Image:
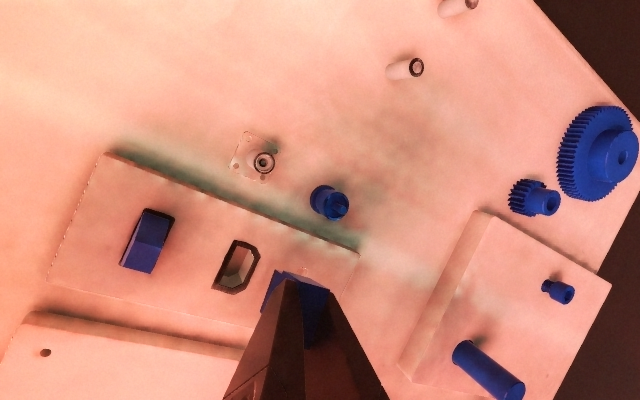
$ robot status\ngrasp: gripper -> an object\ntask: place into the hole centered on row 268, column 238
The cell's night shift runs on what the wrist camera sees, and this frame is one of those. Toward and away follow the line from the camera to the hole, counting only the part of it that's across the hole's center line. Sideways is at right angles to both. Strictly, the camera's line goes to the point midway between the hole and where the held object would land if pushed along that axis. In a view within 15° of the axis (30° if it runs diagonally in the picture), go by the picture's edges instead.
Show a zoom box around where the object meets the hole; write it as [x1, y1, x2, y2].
[190, 220, 340, 370]
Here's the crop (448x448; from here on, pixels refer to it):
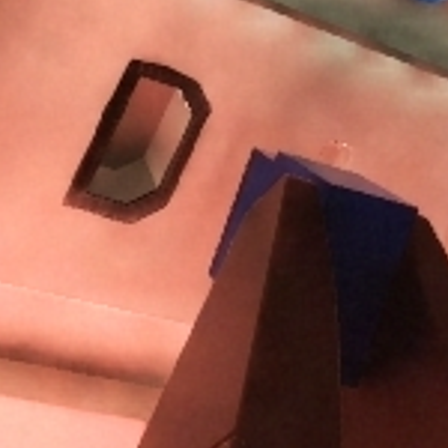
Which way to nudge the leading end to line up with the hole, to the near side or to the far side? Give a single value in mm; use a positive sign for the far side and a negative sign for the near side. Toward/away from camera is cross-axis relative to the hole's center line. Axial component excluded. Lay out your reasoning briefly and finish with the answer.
Leading end at x=259, y=217, hole at x=144, y=144
Gap along the axis ≈ 15.3 mm
Pushed straight in, it lands at x=231, y=169
Its miss has a component of 63.3 px to the far side
Scale that way ≈ 6.15 px/mm
Offset = 63.3 / 6.15 = 10.3 mm
Final answer: -10.3
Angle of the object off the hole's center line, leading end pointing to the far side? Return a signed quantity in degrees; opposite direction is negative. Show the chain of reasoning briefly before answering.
Leading end at x=259, y=217
20 mm back along its center line: x=319, y=266
If it were straight, that would be at x=306, y=297
The difference has a component of 17.5 px to the near side
At about 7.08 px/mm, that's 17.5 / 7.08 = 2.5 mm
Its back end leans asin(2.5 / 20) = 7° that way, so its leading end points to the far side
Final answer: 7
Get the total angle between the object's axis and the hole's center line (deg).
11 deg
